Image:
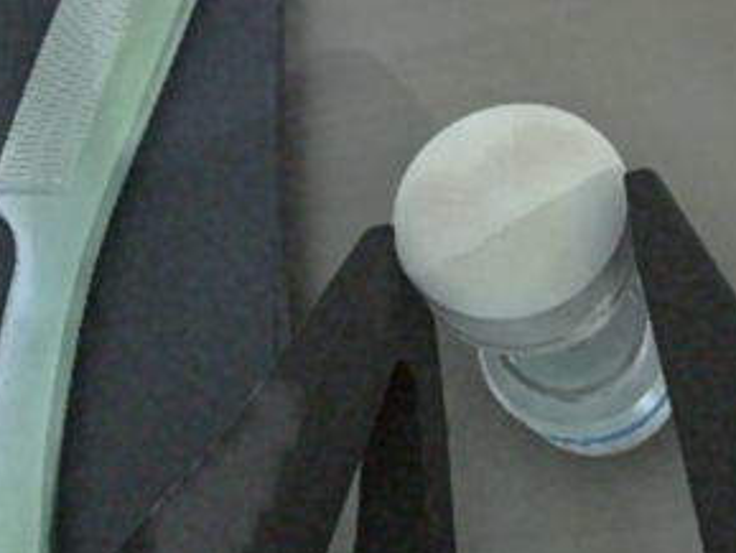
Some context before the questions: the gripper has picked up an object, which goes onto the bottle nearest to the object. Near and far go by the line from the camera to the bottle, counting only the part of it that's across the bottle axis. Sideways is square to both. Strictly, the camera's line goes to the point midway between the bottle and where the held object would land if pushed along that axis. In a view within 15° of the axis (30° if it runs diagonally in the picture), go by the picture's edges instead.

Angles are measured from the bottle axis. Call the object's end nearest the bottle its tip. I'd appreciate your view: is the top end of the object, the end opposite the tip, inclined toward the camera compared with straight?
No

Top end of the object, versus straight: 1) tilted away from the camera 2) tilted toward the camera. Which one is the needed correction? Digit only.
2

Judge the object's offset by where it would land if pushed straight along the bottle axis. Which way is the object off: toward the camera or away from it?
Away from the camera, 6.2 mm.

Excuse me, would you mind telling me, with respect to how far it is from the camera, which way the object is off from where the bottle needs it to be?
Too far from the camera

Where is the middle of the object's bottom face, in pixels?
(528, 247)

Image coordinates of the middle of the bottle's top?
(568, 320)

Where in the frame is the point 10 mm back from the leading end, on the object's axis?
(510, 212)

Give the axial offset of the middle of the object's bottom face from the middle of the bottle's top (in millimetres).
14.4

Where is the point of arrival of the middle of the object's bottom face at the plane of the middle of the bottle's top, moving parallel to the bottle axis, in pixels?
(548, 282)

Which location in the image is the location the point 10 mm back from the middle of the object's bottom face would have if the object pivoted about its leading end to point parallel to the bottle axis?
(511, 217)

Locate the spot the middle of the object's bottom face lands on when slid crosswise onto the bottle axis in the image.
(550, 290)
